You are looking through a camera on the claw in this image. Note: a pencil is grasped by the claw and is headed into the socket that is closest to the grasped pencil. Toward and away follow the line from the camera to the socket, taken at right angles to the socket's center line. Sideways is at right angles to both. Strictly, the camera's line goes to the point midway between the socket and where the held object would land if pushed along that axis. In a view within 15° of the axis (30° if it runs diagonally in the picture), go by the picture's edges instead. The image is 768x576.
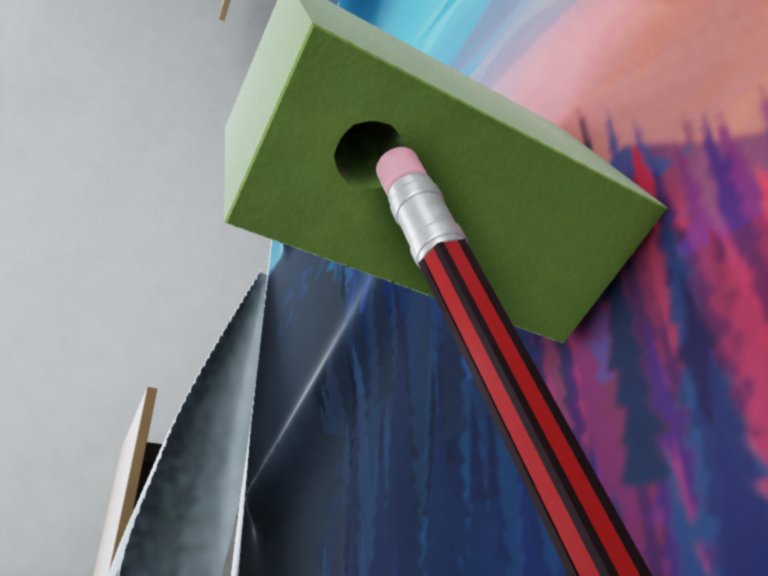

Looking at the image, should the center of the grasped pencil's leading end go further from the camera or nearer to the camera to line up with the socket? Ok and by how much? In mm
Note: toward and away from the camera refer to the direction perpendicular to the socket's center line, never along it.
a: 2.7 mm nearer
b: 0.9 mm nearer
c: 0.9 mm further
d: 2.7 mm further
a

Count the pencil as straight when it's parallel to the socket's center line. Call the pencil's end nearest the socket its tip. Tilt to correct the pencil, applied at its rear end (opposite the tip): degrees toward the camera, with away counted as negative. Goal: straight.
19°

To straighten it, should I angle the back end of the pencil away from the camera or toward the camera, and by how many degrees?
Toward the camera, 19 degrees

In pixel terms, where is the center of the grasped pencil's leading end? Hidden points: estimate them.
(395, 162)

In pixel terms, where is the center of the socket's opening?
(370, 156)

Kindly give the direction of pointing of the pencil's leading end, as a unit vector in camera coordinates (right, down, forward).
[-0.31, -0.74, 0.59]

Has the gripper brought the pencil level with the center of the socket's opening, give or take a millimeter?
Yes

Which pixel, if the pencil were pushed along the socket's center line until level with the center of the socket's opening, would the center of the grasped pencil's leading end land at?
(394, 160)

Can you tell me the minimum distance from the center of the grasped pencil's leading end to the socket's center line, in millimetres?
4.1 mm
